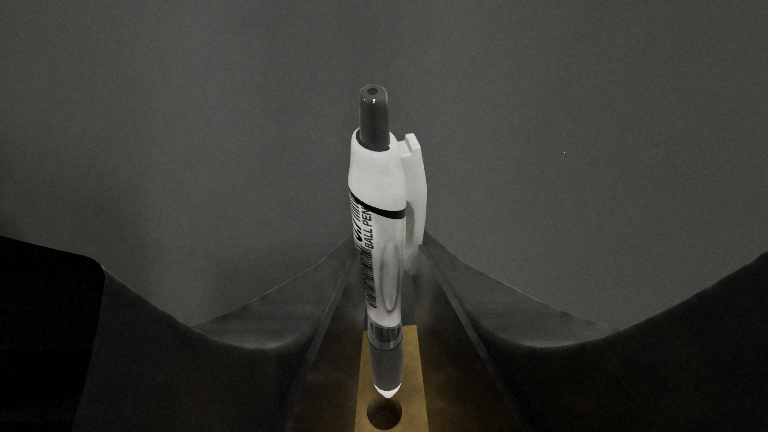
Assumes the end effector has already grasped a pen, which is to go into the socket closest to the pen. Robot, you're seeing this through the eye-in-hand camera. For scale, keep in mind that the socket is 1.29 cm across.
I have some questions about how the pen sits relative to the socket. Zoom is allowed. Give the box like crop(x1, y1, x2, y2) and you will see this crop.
crop(330, 302, 460, 432)
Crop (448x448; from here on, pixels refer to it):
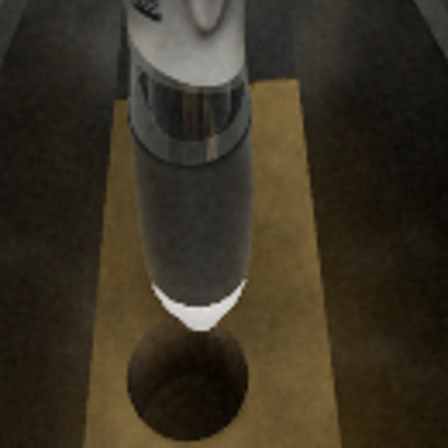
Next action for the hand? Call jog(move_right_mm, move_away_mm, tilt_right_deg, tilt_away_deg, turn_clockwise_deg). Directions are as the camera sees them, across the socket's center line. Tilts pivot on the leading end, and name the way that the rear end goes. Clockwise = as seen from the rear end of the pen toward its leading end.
jog(-2.3, -6.4, -1, 0, 0)
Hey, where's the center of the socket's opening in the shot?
[187, 376]
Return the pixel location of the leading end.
[200, 313]
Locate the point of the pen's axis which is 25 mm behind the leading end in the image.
[196, 231]
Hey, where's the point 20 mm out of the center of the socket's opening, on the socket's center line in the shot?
[178, 316]
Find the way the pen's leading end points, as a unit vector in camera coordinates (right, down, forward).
[0.02, 0.61, 0.79]
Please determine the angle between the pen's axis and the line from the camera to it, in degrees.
17
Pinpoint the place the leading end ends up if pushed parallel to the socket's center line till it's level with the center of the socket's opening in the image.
[200, 313]
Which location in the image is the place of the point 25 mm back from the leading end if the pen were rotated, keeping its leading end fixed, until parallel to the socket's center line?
[190, 229]
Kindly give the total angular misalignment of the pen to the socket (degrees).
1
